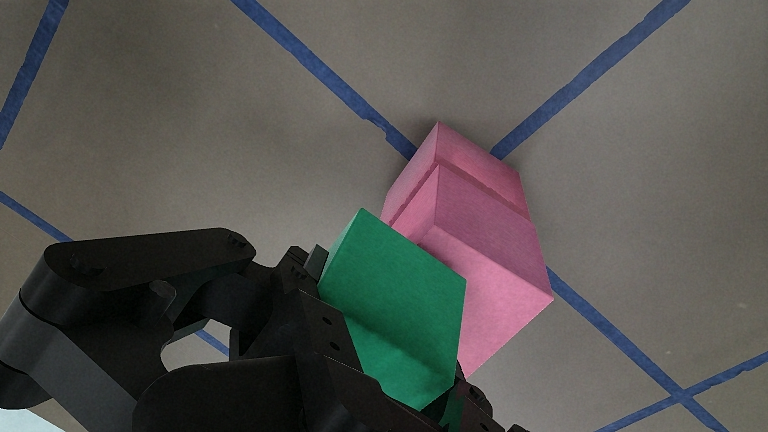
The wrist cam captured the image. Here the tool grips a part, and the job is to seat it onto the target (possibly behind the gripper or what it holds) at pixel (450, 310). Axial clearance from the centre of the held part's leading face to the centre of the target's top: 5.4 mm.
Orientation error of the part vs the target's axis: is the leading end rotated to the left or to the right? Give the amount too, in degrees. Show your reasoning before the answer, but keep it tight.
Leading end at [379, 283]
30 mm back along its center line: [358, 337]
If it were straight, that would be at [366, 337]
The difference has a component of 7.7 px to the left
At about 2.95 px/mm, that's 7.7 / 2.95 = 2.6 mm
Its rear end leans asin(2.6 / 30) = 5° that way, so its leading end points to the right
Final answer: right, 5°
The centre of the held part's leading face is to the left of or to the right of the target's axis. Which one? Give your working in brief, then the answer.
Leading end at [379, 283], target at [450, 310]
Gap along the axis ≈ 5.4 mm
Pushed straight on, it lands at [381, 274]
Its miss has a component of 73.2 px to the left
Scale that way ≈ 2.48 px/mm
Offset = 73.2 / 2.48 = 29.5 mm
Final answer: left
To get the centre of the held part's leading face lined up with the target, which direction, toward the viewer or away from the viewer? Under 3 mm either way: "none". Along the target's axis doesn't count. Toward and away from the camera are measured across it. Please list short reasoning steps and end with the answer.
Leading end at [379, 283], target at [450, 310]
Gap along the axis ≈ 5.4 mm
Pushed straight on, it lands at [381, 274]
Its miss has a component of 26.0 px toward the viewer
Scale that way ≈ 1.95 px/mm
Offset = 26.0 / 1.95 = 13.3 mm
Final answer: away
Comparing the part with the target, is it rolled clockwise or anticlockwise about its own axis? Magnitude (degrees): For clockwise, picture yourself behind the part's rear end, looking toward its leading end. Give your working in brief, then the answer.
Across its leading end, its midline runs from [328, 249] to [428, 316]
Matched to the target, that would run from [327, 250] to [429, 315]
So it's rolled about 2° clockwise
Final answer: clockwise, 2°
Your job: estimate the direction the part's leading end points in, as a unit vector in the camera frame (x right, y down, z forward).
[0.22, -0.50, 0.84]
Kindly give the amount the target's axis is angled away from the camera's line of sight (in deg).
41°
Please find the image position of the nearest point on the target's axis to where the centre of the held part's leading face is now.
[450, 319]
